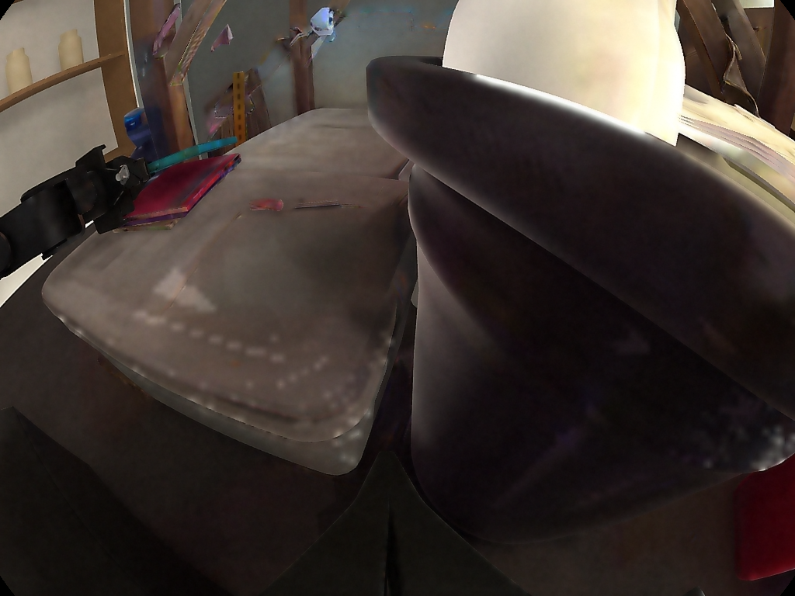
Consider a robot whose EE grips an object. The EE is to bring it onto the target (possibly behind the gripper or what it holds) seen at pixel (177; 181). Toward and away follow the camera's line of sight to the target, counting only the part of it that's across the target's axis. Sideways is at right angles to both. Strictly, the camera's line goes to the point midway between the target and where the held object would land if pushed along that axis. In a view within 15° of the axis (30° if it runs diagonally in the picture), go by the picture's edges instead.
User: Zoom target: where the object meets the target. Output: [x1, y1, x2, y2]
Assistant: [90, 60, 330, 300]
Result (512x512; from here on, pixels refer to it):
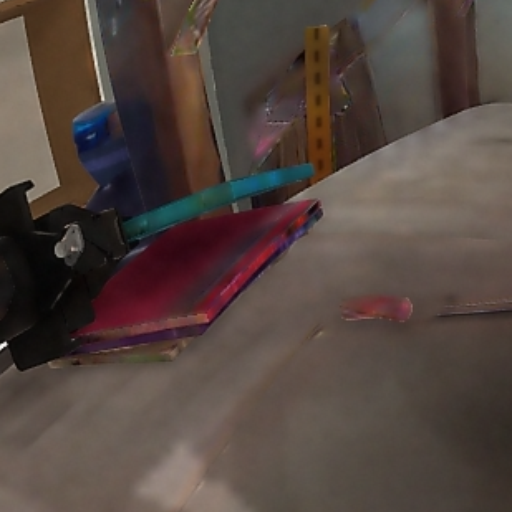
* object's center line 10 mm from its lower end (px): [179, 209]
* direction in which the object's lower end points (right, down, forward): [0.13, 0.84, 0.53]
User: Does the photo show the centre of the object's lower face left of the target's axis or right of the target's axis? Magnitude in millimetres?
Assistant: 3.9 mm right
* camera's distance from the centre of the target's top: 60.2 cm
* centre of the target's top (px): [187, 258]
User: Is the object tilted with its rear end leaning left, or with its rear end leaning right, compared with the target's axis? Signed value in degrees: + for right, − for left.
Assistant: -1
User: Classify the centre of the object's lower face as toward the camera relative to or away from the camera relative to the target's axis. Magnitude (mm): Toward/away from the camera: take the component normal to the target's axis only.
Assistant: Can't tell exactly from this view: probably between 15.0 mm toward and 4.0 mm away. I'd look again from closer, or from another side.
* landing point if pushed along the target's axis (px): [192, 260]
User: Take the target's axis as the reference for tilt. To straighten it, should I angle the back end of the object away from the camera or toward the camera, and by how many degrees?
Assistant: Toward the camera, 15 degrees
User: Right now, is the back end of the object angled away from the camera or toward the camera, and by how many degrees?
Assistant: Away from the camera, 15 degrees
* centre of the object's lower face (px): [182, 221]
